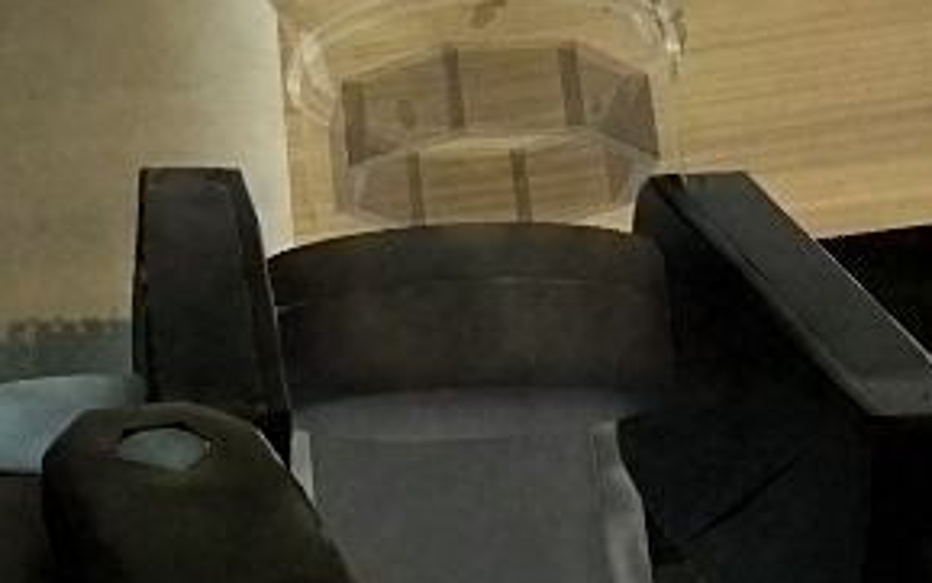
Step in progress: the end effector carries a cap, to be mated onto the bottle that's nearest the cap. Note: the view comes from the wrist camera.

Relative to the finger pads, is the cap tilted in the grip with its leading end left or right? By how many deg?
Left, 1°

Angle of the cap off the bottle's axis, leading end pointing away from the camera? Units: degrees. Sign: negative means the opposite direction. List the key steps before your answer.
Leading end at (451, 265)
10 mm back along its center line: (464, 421)
If it were straight, that would be at (467, 416)
The difference has a component of 5.4 px farther from the camera
At about 4.26 px/mm, that's 5.4 / 4.26 = 1.3 mm
Its back end leans asin(1.3 / 10) = 7° that way, so its leading end points closer to the camera
=> -7

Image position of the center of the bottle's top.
(494, 186)

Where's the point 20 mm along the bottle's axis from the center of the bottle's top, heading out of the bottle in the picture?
(528, 489)

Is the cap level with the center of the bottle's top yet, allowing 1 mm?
No

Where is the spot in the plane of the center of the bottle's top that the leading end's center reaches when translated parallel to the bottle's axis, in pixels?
(443, 192)
